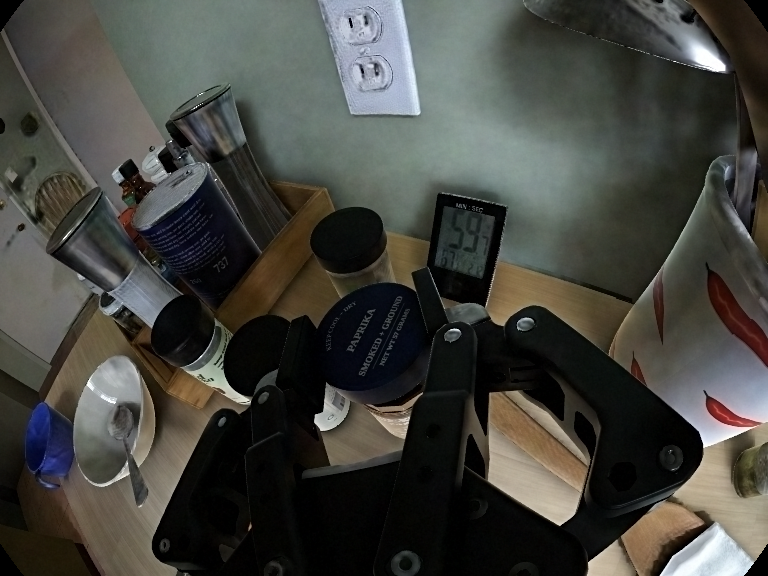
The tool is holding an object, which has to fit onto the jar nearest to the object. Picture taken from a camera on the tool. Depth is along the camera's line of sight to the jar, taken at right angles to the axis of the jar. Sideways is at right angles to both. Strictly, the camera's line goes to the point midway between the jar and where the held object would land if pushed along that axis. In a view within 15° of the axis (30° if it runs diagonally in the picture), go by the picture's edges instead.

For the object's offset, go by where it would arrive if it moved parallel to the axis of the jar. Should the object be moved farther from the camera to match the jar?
Yes

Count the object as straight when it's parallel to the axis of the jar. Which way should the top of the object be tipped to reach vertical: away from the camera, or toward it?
toward

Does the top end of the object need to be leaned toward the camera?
Yes

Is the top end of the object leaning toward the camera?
No

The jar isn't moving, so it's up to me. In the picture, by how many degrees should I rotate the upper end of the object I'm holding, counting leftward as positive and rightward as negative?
-7°

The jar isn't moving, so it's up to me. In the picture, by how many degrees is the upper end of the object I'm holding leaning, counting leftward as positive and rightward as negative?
7°

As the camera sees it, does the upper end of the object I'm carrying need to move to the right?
Yes
